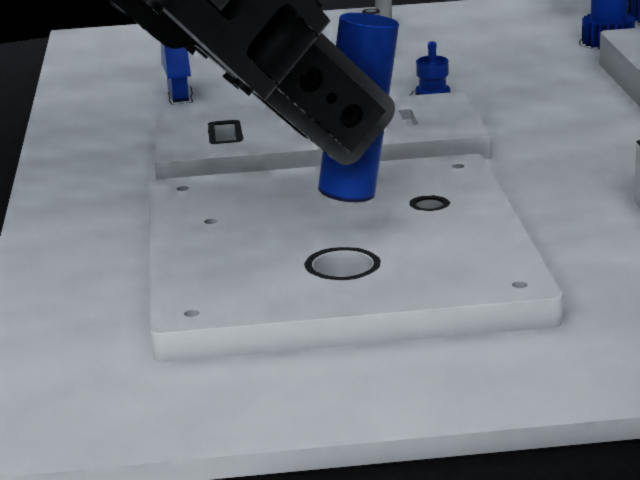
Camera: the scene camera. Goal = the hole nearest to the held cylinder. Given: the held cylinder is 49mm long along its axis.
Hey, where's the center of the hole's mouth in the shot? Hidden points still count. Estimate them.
(342, 263)
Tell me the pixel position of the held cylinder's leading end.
(346, 193)
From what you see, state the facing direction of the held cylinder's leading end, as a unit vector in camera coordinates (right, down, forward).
[-0.12, 0.93, 0.35]
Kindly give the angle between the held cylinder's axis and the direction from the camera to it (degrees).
72
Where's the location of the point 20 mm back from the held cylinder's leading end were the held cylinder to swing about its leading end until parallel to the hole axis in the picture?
(343, 125)
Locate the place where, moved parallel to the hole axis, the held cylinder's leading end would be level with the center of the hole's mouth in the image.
(349, 261)
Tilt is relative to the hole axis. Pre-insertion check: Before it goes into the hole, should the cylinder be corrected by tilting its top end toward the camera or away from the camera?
Its top end should be tilted 4° toward the camera.
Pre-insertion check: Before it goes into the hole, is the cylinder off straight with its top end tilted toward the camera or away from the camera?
Its top end is tilted 4° away from the camera.
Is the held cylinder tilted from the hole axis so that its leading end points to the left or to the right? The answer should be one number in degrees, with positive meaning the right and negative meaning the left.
-9
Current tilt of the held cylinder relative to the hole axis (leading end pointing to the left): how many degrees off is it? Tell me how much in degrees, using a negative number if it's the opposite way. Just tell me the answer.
9
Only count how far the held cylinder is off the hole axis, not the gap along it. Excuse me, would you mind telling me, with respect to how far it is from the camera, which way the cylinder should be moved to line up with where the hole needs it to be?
Nearer the camera
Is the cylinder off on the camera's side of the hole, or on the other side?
the other side
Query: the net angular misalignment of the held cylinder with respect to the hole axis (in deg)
10
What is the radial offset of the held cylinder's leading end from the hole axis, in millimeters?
2.3
